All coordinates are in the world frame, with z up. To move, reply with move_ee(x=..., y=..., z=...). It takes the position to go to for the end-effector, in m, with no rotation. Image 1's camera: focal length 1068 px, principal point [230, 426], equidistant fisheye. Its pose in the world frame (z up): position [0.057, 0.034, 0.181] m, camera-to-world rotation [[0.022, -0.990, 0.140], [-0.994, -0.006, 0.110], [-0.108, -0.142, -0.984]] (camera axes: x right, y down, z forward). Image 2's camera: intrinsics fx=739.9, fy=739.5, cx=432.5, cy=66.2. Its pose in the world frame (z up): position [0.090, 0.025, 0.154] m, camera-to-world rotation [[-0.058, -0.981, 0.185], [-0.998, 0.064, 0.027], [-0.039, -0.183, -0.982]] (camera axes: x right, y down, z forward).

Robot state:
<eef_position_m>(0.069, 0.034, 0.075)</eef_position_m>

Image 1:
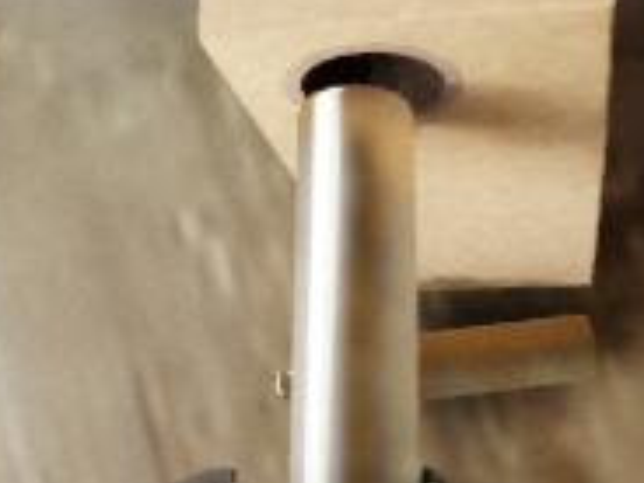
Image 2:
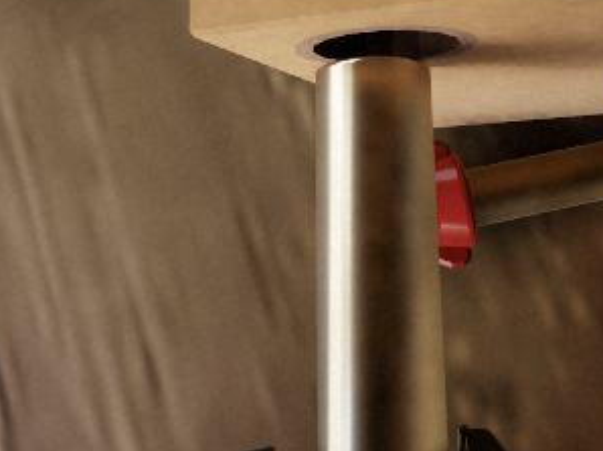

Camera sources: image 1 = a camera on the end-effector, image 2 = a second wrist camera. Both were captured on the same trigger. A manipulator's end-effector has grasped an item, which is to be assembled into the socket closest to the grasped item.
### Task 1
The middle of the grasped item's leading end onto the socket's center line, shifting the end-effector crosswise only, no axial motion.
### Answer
move_ee(x=0.069, y=0.032, z=0.077)
